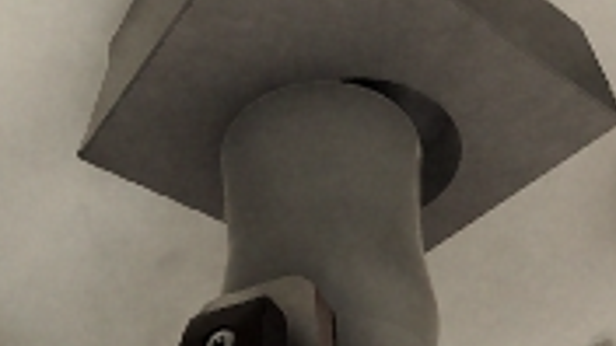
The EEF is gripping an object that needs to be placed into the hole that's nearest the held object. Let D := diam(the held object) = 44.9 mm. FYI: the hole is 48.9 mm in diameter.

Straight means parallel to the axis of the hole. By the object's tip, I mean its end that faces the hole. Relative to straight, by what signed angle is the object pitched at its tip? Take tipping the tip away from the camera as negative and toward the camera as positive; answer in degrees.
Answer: -4°
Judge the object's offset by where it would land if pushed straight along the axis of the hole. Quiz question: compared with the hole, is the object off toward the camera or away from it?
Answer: Toward it
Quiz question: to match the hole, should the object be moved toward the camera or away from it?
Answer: Away from it
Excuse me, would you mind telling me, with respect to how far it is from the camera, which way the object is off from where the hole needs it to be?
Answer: Too near the camera
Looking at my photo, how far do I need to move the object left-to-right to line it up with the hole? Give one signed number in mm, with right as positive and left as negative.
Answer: +7.3 mm
